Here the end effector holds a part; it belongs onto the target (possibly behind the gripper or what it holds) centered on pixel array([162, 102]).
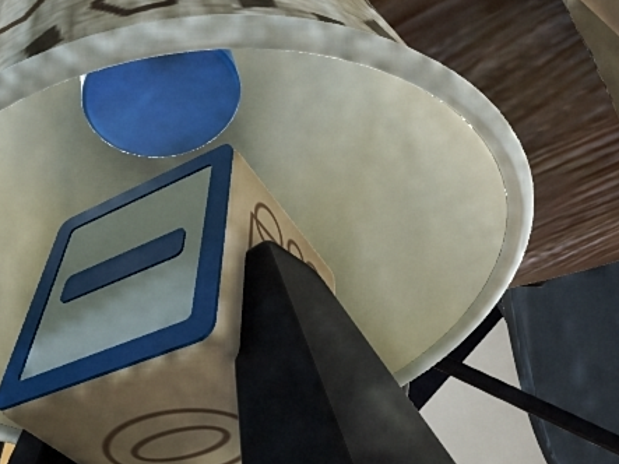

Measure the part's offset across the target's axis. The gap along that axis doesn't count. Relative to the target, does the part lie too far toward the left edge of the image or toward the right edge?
It lies too far toward the right edge.

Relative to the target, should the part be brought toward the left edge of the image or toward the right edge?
It should be brought toward the left edge.

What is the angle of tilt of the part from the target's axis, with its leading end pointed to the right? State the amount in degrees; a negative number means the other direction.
10

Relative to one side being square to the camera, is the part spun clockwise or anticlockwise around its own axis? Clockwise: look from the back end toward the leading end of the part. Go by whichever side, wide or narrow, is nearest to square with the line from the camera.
Anticlockwise

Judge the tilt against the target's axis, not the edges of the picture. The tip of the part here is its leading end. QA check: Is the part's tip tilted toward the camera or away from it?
The tip is tilted 4° away from the camera.

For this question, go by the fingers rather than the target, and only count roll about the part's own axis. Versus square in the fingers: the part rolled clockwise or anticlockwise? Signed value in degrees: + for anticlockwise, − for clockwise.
-10

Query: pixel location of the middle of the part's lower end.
(202, 248)

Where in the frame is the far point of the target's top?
(172, 159)

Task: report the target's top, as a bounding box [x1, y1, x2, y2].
[81, 33, 241, 159]

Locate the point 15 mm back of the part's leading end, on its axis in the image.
(197, 335)

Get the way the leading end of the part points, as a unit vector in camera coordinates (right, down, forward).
[0.05, -0.64, 0.76]

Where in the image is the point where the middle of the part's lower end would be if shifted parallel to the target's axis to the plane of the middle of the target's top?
(176, 102)
